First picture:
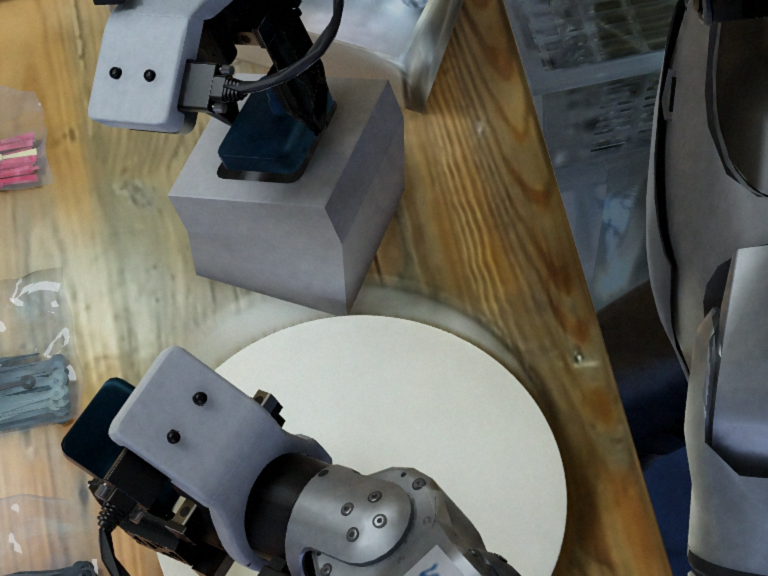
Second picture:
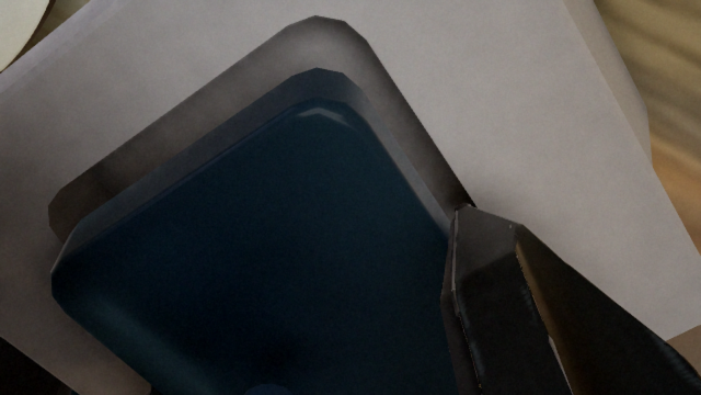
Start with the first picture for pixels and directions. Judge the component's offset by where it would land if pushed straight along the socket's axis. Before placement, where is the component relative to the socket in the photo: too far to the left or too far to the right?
It's too far to the right.
